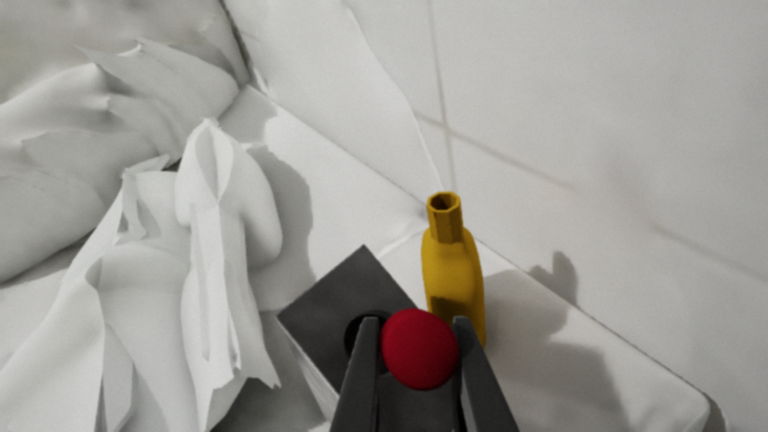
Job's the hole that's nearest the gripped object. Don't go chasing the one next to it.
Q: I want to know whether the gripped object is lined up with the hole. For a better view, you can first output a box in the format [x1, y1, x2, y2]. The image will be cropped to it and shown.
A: [310, 250, 490, 430]
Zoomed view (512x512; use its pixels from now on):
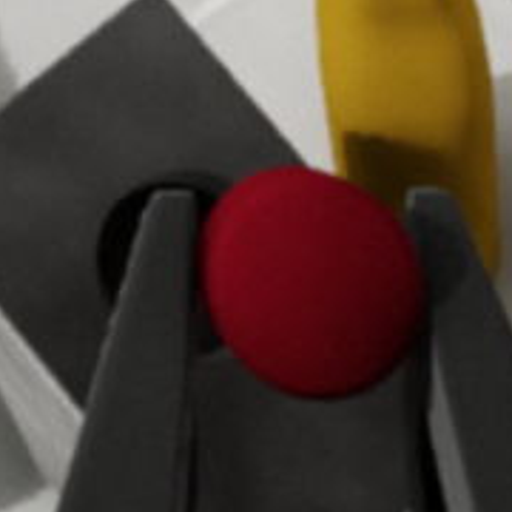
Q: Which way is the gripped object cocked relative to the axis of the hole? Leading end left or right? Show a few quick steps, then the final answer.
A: Leading end at [298, 272]
20 mm back along its center line: [334, 288]
If it were straight, that would be at [357, 261]
The difference has a component of 22.5 px left
At about 13.57 px/mm, that's 22.5 / 13.57 = 1.7 mm
Its rear end leans asin(1.7 / 20) = 5° that way, so its leading end points right
Answer: right
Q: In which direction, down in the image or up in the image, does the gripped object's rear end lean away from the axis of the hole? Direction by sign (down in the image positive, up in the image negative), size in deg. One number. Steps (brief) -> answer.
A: Leading end at [298, 272]
20 mm back along its center line: [334, 288]
If it were straight, that would be at [357, 261]
The difference has a component of 27.3 px down in the image
At about 14.36 px/mm, that's 27.3 / 14.36 = 1.9 mm
Its rear end leans asin(1.9 / 20) = 5° that way, so its leading end points up in the image
Answer: 5
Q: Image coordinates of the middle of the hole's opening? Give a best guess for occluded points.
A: [189, 266]
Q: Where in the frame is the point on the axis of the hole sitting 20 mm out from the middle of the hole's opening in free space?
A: [220, 256]
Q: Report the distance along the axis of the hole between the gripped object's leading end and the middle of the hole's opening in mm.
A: Hard to tell from nearly end-on: roughly 18 to 34 mm. A look from the side would help.
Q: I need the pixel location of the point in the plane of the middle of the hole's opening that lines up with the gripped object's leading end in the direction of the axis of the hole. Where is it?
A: [240, 282]
